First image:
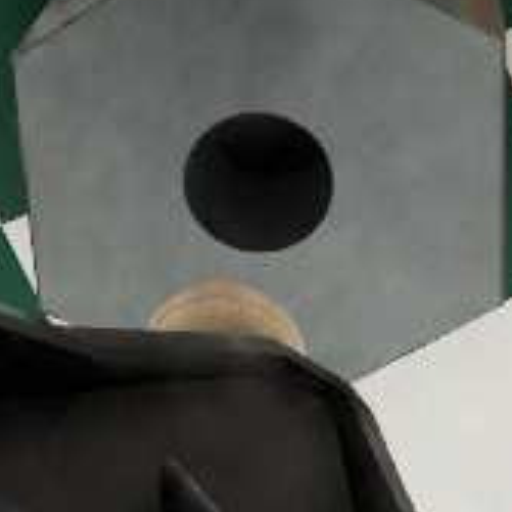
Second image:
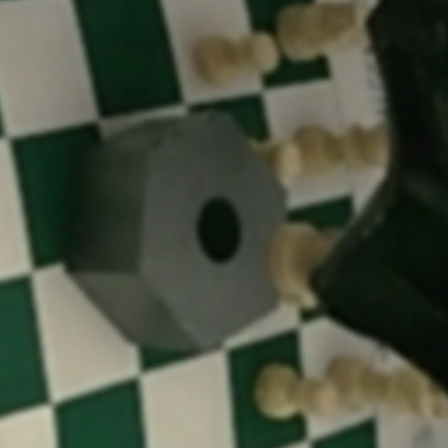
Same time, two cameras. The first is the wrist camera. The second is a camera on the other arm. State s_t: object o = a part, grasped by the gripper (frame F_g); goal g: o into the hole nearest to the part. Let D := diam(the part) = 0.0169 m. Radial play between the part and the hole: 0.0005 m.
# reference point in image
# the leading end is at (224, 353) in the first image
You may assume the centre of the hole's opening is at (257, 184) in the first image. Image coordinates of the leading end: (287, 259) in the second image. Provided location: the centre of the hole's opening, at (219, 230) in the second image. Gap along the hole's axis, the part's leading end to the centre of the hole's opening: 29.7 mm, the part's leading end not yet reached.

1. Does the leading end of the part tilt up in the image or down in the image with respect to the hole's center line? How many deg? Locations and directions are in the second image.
1° up

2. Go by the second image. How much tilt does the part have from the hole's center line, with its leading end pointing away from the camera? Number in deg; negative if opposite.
+1

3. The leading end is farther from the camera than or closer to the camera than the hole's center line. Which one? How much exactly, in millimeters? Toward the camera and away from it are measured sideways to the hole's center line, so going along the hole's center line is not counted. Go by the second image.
2.7 mm closer
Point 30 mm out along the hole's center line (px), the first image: (233, 290)
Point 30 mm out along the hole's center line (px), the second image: (294, 230)
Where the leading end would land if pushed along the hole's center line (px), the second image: (213, 257)
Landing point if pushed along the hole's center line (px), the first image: (248, 242)
